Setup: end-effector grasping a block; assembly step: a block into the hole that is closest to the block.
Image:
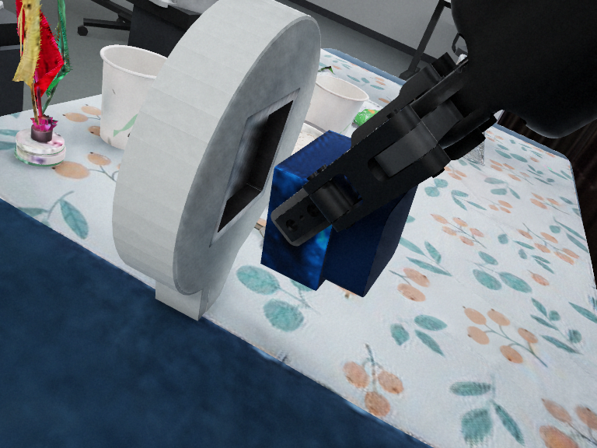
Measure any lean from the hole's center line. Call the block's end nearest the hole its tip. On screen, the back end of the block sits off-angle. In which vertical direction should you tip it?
Down
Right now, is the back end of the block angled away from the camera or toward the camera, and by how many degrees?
Toward the camera, 12 degrees
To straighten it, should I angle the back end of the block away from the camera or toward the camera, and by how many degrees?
Away from the camera, 12 degrees
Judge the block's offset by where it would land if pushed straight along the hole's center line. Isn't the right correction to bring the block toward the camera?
Yes
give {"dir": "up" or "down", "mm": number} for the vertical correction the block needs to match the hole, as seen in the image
{"dir": "up", "mm": 6.5}
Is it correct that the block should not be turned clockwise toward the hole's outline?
No
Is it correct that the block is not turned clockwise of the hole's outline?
Yes
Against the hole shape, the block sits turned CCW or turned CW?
CCW
